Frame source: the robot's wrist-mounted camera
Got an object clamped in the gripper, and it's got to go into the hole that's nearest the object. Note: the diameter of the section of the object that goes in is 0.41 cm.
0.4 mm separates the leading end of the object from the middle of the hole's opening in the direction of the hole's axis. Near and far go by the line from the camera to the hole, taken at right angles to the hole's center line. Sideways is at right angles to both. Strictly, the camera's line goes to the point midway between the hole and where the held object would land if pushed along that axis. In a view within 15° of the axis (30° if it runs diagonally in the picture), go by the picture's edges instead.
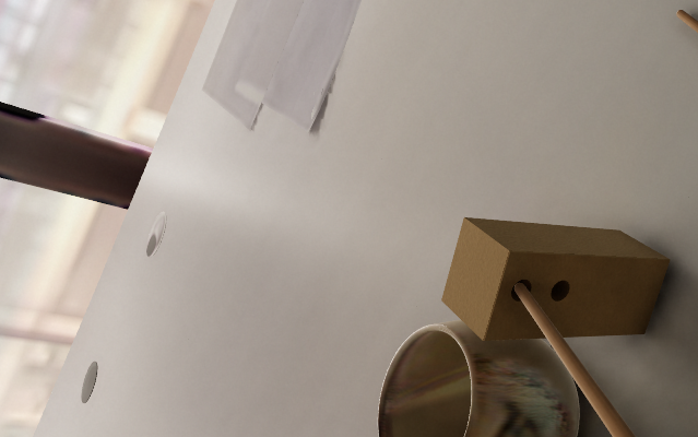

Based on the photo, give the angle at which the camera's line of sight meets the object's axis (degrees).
41.2°
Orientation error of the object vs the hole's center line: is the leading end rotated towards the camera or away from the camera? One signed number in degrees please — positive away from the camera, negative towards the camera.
3.7
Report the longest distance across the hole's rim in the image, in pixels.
24 px
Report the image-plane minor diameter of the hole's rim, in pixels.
17 px
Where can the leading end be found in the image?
(517, 285)
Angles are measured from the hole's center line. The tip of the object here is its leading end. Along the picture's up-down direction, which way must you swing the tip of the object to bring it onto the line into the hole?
Downward
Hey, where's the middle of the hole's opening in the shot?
(521, 290)
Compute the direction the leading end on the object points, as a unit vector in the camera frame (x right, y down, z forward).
[-0.39, -0.44, 0.81]
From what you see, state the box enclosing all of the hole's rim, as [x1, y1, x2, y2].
[511, 279, 531, 301]
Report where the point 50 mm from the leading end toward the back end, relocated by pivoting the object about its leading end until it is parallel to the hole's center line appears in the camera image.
(611, 359)
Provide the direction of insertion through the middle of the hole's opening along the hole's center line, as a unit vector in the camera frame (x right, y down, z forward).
[-0.55, -0.34, 0.76]
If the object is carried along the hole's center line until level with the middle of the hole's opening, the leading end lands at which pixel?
(517, 284)
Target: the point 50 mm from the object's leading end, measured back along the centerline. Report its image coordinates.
(583, 379)
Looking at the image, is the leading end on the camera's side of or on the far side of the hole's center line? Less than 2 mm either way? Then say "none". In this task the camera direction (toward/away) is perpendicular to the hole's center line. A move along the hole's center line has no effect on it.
Camera's side
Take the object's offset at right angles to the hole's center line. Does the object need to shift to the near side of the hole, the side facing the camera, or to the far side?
far
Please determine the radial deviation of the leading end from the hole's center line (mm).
3 mm
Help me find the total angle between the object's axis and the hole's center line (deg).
11.3°
